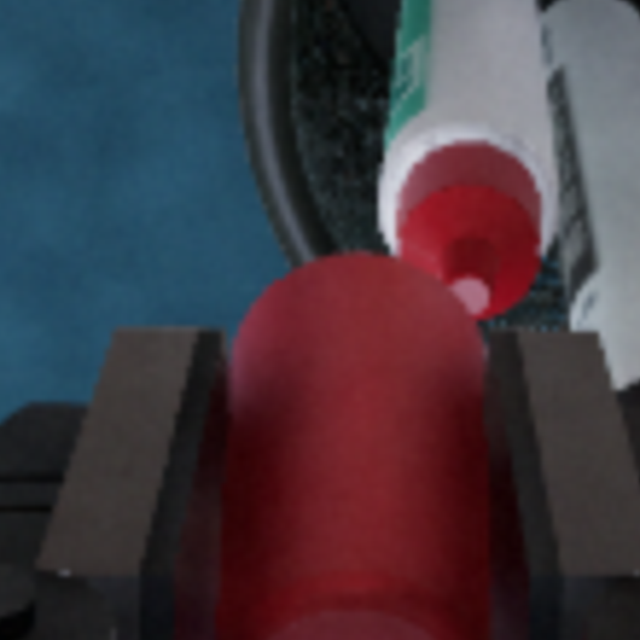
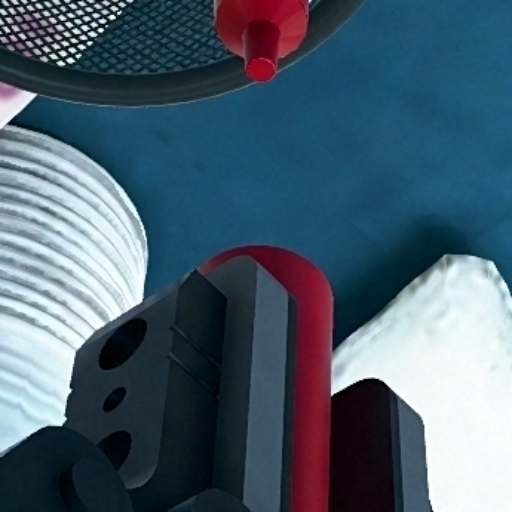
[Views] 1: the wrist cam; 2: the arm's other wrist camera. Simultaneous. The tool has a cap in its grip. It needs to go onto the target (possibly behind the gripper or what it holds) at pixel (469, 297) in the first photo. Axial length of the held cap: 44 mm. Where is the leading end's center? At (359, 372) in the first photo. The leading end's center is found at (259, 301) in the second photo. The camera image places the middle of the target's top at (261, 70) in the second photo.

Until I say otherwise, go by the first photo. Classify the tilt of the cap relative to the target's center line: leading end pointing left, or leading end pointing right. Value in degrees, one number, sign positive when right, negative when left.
0

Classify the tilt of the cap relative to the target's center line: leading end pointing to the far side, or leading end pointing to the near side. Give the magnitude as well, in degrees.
1° to the near side

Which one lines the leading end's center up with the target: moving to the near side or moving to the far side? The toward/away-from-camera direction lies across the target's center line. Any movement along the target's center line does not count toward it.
Far side
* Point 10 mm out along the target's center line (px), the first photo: (473, 341)
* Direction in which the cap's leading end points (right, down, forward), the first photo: [-0.04, -0.26, 0.97]
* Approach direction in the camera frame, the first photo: [-0.04, -0.23, 0.97]
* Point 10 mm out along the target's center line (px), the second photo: (259, 114)
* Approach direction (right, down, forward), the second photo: [-0.03, -0.68, 0.74]
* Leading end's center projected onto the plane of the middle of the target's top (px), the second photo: (265, 140)
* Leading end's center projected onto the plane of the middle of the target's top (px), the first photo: (361, 220)
